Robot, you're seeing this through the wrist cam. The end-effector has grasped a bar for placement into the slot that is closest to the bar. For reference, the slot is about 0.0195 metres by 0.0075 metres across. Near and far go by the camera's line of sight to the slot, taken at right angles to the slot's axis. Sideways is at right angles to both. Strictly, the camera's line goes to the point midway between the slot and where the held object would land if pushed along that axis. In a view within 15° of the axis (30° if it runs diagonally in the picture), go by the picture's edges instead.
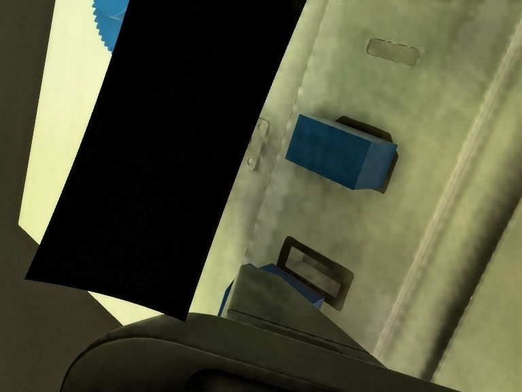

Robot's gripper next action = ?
Swing the bar's rear end 3 degrees toward the top of the picture, pivoting on its leading end. Move the bar 3 mm toward the top of the picture and 2 mm to the near side. Then slide it straight in.
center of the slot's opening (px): (312, 271)
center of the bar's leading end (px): (293, 289)
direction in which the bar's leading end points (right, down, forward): [0.58, -0.08, 0.81]
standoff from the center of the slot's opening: 9 mm
